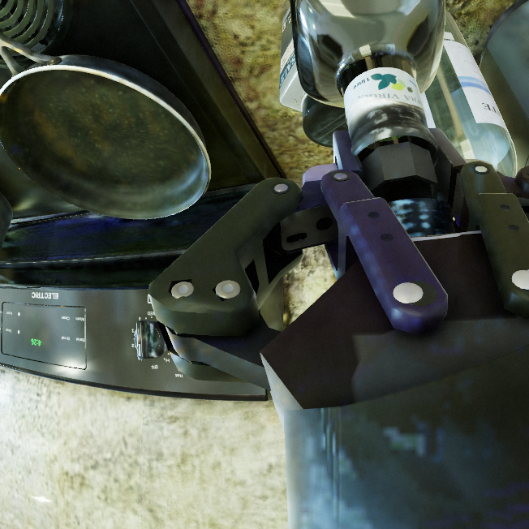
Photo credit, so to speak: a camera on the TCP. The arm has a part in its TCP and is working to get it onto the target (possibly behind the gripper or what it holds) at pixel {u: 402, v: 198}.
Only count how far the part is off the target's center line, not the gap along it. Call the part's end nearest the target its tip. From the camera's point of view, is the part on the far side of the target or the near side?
The far side
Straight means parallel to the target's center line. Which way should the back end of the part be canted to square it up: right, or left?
It should be canted right.
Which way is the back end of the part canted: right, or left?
It's canted left.
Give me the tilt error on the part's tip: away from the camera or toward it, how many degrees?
Toward the camera, 10°
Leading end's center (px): (404, 216)
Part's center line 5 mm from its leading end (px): (406, 229)
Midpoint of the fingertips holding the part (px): (387, 150)
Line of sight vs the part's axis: 71°
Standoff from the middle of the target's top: 5 mm
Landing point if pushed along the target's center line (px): (402, 203)
